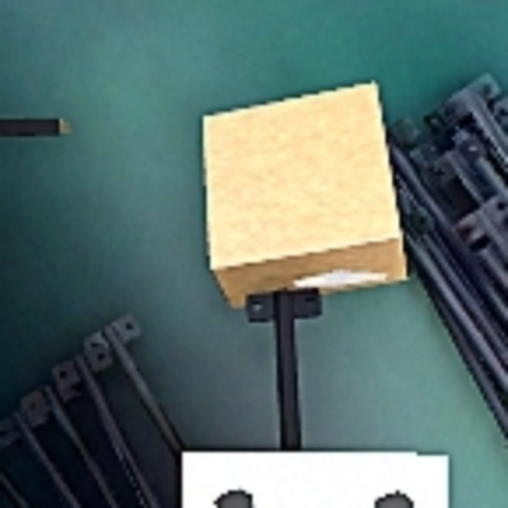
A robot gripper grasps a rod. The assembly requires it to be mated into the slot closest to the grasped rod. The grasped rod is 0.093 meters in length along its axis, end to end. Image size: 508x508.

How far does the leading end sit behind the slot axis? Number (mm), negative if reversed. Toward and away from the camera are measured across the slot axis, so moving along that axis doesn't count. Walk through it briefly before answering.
Leading end at (282, 291), slot at (339, 278)
Gap along the axis ≈ 3.4 mm
Pushed straight in, it lands at (281, 279)
Its miss has a component of 5.4 px toward the viewer
Scale that way ≈ 2.06 px/mm
Offset = 5.4 / 2.06 = 2.6 mm
=> -2.6

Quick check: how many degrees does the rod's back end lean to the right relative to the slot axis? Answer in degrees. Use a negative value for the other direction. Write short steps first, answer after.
Leading end at (282, 291)
30 mm back along its center line: (288, 404)
If it were straight, that would be at (293, 404)
The difference has a component of 4.1 px to the left
At about 4.38 px/mm, that's 4.1 / 4.38 = 0.9 mm
Its back end leans asin(0.9 / 30) = 2° that way, so its leading end points to the right
=> -2

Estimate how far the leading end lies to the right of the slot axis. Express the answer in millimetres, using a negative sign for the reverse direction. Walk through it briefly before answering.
Leading end at (282, 291), slot at (339, 278)
Gap along the axis ≈ 3.4 mm
Pushed straight in, it lands at (281, 279)
Its miss has a component of 57.3 px to the left
Scale that way ≈ 4.07 px/mm
Offset = 57.3 / 4.07 = 14.1 mm
=> -14.1

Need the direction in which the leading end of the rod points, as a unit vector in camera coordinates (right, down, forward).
[-0.02, -0.88, 0.48]
